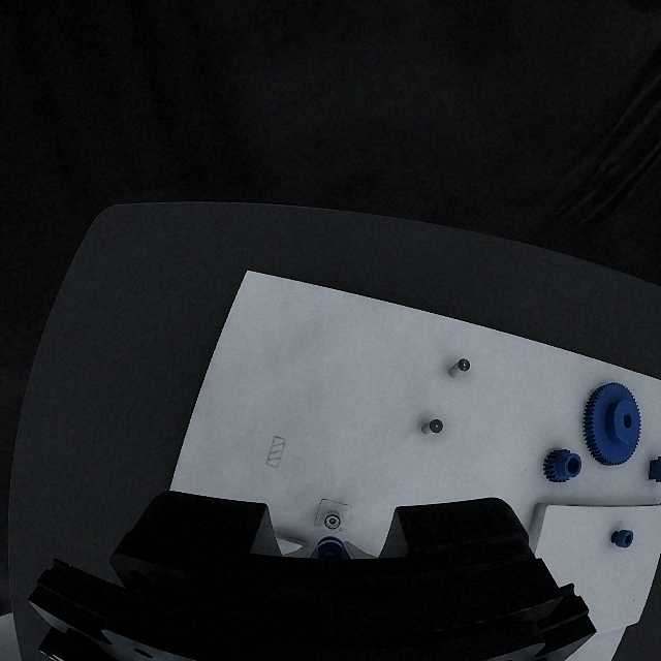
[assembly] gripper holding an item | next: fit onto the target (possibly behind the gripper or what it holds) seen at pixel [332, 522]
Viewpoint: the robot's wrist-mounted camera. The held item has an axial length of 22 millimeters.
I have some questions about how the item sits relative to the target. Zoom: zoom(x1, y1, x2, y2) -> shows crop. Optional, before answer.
zoom(260, 500, 370, 610)
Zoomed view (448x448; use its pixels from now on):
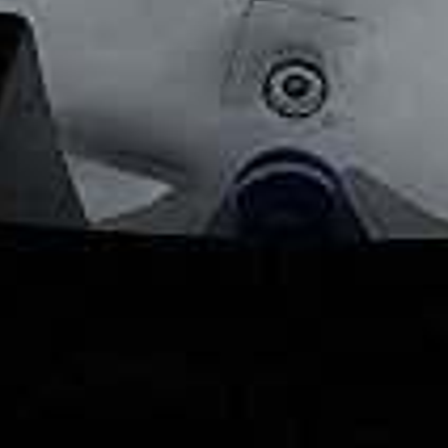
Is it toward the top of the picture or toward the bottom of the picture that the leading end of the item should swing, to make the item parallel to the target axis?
up
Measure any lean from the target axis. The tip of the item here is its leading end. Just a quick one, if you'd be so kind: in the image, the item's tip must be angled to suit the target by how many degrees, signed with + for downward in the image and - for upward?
-5.3°
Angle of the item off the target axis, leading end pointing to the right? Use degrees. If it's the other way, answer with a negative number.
-0.7
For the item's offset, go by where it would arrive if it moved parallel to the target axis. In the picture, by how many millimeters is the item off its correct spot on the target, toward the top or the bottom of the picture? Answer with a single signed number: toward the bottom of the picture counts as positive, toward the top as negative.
+13 mm
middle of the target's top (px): [295, 90]
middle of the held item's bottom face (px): [286, 198]
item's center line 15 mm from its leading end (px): [286, 223]
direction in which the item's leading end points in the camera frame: [0.00, 0.45, 0.90]
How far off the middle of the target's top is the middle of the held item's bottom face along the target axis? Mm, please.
Hard to tell from nearly end-on: about 0 to 15 mm. A side view would settle it.
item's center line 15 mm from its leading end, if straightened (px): [284, 234]
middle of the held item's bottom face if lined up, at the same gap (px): [295, 104]
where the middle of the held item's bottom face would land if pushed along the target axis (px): [287, 180]
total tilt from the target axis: 5.3 degrees
